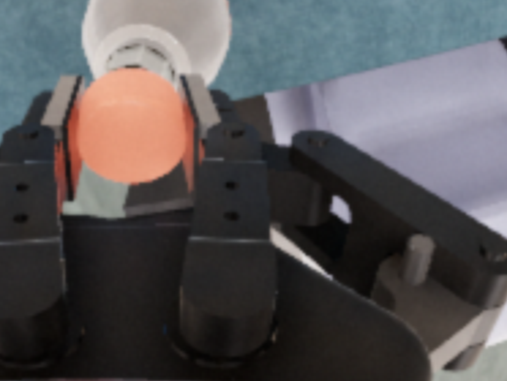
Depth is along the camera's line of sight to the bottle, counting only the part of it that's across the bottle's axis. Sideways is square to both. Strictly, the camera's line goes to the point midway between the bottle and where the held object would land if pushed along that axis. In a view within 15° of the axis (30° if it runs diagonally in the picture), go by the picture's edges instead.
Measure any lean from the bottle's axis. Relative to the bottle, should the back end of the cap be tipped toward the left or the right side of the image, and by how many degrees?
Toward the left side, 12 degrees
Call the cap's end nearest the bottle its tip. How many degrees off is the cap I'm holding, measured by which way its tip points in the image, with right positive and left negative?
-12°
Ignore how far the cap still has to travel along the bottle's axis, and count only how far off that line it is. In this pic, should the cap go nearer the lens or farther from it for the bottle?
Nearer
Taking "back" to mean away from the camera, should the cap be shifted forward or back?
forward
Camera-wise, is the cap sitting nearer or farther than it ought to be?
farther
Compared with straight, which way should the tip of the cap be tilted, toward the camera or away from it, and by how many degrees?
Away from the camera, 8°
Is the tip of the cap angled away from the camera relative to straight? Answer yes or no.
no
